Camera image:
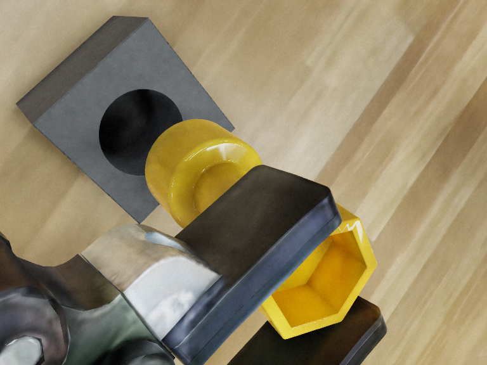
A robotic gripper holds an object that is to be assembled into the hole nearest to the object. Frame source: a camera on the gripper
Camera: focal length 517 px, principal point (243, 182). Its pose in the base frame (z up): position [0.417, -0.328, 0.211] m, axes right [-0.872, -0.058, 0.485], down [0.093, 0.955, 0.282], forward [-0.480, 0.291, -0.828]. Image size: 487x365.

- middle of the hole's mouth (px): (143, 133)
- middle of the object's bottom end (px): (190, 164)
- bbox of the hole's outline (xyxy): [98, 89, 183, 175]
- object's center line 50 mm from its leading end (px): (277, 241)
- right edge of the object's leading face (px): (233, 158)
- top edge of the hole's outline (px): (140, 88)
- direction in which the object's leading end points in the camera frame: [-0.47, -0.37, 0.80]
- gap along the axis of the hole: 30.8 mm
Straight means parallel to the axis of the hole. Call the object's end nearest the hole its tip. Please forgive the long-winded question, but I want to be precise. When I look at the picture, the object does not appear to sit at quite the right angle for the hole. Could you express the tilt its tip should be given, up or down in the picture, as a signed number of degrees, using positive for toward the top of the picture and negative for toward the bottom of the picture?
-5°
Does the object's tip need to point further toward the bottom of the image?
Yes
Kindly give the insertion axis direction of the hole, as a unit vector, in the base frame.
[0.00, 0.00, -1.00]
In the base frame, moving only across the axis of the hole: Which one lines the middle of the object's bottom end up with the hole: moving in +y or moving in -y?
-y
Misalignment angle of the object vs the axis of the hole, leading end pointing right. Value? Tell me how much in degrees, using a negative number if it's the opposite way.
1
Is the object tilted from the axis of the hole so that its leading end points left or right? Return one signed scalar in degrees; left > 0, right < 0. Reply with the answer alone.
-1
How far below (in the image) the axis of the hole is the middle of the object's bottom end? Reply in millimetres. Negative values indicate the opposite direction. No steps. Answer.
3.8
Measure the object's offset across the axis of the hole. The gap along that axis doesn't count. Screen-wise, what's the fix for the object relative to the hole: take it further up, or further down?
Take it further up on the screen.
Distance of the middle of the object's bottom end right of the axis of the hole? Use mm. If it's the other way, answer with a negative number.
4.2
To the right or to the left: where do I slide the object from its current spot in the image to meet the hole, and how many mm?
To the left, 4.2 mm
